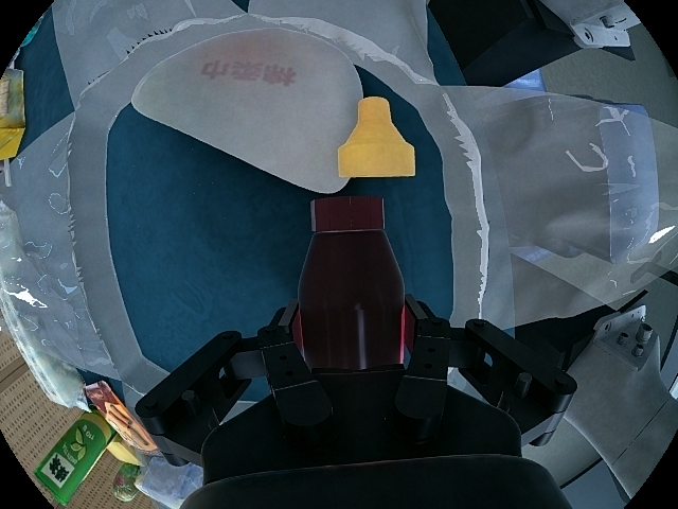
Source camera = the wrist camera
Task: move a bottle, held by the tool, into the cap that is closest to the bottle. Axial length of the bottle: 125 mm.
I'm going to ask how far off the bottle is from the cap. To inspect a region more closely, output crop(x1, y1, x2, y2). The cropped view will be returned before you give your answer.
crop(210, 120, 510, 420)
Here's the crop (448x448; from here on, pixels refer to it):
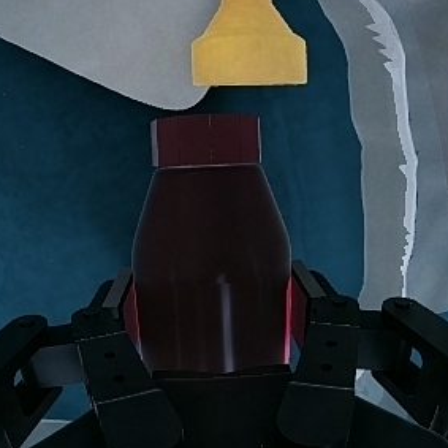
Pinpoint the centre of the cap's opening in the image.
(249, 84)
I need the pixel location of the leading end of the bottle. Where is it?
(205, 119)
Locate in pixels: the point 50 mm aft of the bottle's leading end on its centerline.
(211, 262)
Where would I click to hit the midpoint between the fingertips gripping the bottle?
(212, 290)
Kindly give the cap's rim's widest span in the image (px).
101 px
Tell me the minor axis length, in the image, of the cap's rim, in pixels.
2 px
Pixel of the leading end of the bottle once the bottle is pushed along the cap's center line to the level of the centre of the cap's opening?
(203, 84)
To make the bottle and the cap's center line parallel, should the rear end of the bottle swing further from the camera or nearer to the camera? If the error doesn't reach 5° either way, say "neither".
further
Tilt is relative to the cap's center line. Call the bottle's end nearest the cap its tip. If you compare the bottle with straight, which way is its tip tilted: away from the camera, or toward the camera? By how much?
Away from the camera, 9 degrees
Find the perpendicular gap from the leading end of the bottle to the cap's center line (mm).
23.0 mm
